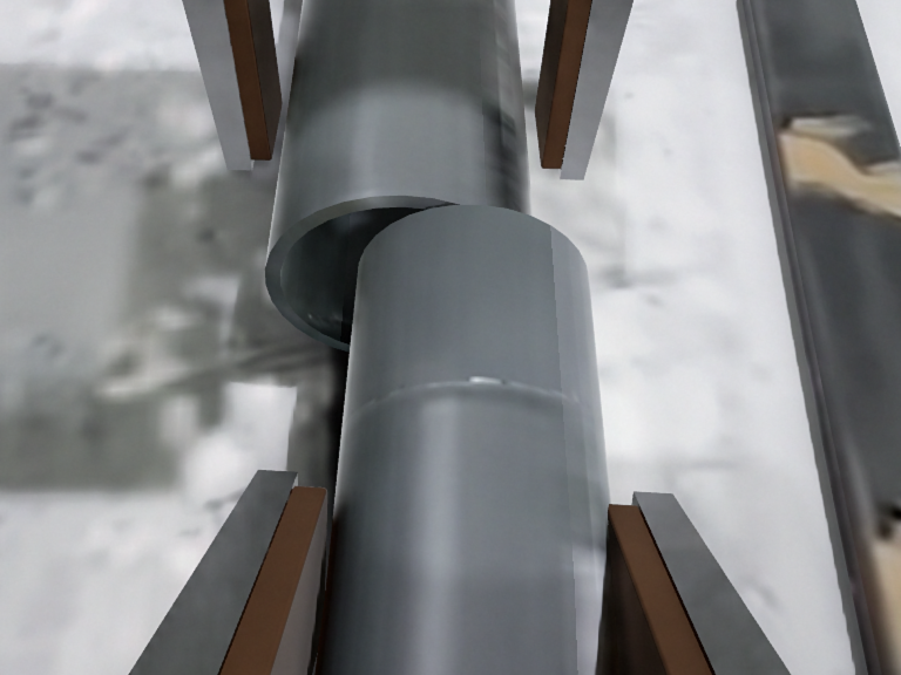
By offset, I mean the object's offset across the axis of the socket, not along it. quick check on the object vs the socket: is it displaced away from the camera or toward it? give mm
toward the camera, 3.8 mm

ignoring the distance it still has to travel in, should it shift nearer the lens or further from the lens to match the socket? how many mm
further from the lens, 3.8 mm

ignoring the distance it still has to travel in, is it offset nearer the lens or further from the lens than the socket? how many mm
nearer the lens, 3.8 mm

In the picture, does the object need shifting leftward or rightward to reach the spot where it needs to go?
It needs shifting leftward.

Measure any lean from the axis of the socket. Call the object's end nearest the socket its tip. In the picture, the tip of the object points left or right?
right

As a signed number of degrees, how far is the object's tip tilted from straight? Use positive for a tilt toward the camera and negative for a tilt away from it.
-2.1°

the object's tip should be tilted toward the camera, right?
yes
